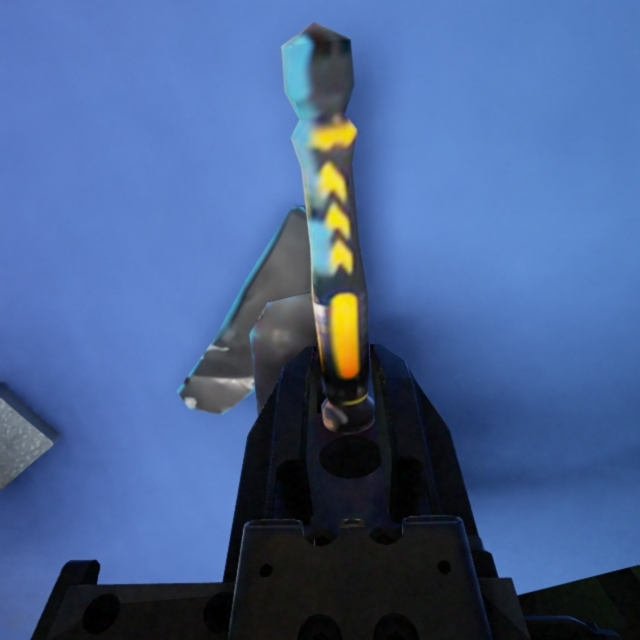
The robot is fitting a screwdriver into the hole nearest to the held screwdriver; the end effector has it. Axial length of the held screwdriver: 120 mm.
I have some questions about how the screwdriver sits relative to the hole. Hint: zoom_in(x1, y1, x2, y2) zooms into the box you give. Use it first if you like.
zoom_in(190, 260, 480, 550)
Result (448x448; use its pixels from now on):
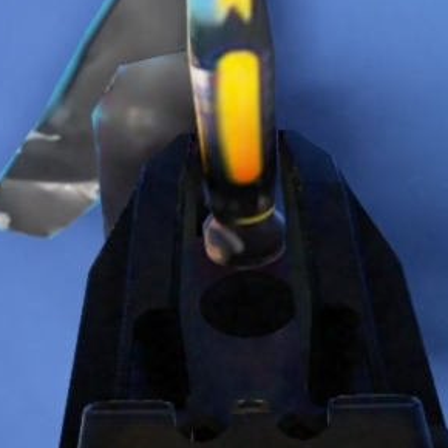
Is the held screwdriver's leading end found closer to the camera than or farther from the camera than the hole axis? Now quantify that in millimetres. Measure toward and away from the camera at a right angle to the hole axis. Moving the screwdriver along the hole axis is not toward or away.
11 mm farther
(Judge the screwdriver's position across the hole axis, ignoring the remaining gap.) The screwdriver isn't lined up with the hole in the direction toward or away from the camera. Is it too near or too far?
Too far
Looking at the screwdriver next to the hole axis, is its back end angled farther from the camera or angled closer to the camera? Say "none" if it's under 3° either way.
none
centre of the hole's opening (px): (248, 302)
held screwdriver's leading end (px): (245, 246)
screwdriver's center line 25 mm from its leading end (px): (238, 166)
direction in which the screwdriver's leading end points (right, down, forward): [0.10, 0.81, 0.59]
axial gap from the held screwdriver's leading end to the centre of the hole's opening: 7 mm
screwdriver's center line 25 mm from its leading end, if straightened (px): (240, 166)
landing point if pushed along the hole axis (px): (246, 265)
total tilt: 0.8°
